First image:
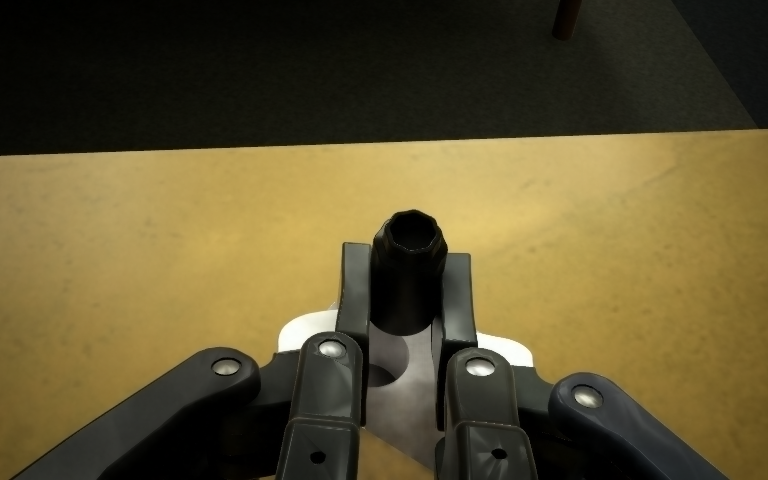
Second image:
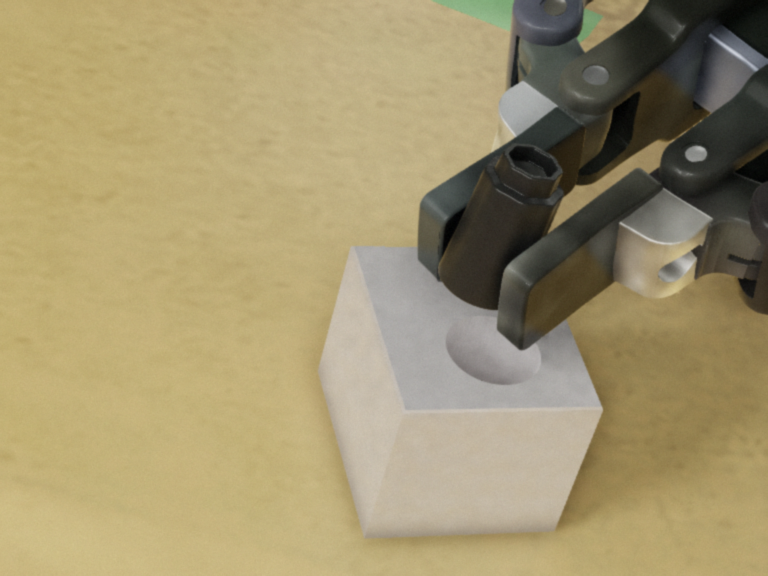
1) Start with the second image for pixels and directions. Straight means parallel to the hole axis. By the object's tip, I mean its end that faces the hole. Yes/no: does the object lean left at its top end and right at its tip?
no
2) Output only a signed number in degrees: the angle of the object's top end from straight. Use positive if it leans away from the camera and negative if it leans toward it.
6
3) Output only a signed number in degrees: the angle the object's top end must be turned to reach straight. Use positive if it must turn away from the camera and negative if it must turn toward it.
-6
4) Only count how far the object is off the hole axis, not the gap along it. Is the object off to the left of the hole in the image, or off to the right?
It's off to the left.
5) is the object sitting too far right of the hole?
no
